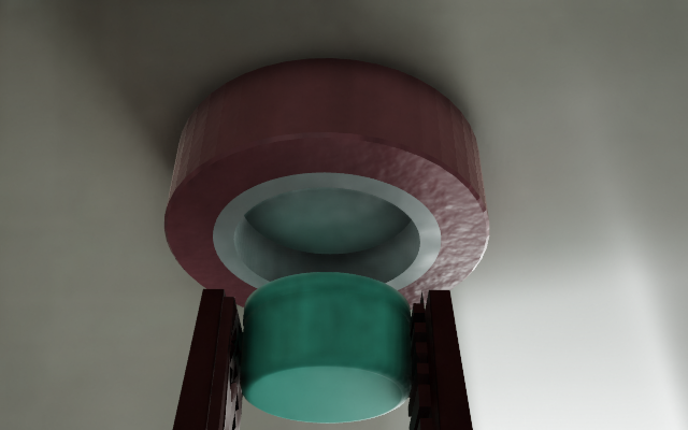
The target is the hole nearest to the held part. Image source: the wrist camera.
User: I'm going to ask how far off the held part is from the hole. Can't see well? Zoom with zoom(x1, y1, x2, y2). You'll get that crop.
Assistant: zoom(170, 130, 470, 430)
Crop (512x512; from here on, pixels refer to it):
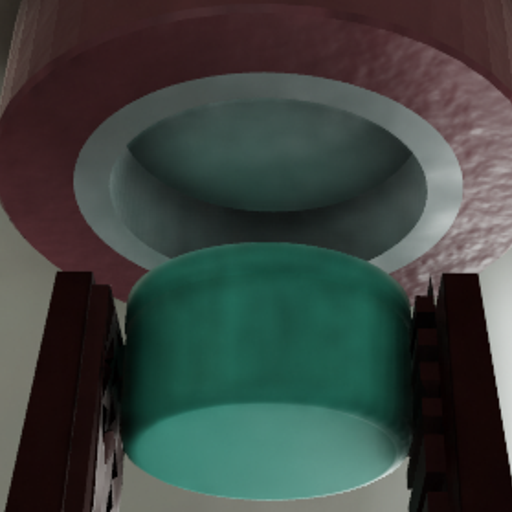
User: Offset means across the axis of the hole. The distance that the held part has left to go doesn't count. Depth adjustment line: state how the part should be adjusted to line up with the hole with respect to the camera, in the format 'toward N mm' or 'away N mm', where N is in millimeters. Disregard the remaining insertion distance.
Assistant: toward 11 mm
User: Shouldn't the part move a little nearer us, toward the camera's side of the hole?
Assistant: Yes
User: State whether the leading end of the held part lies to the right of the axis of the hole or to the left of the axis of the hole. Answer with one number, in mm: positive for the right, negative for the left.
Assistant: 0
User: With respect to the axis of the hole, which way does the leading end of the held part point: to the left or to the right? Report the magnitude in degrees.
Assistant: 0 degrees
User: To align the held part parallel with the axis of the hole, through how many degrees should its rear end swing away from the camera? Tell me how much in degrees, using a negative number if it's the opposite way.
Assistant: -2
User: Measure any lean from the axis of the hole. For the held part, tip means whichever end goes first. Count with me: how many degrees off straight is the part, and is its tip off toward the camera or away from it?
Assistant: 2 degrees, toward the camera.
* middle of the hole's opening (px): [268, 198]
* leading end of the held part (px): [268, 314]
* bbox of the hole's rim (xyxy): [109, 98, 426, 279]
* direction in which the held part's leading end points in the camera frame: [0.00, -0.82, 0.57]
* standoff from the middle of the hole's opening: 9 mm
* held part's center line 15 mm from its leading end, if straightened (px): [266, 434]
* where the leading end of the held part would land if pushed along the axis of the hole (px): [270, 250]
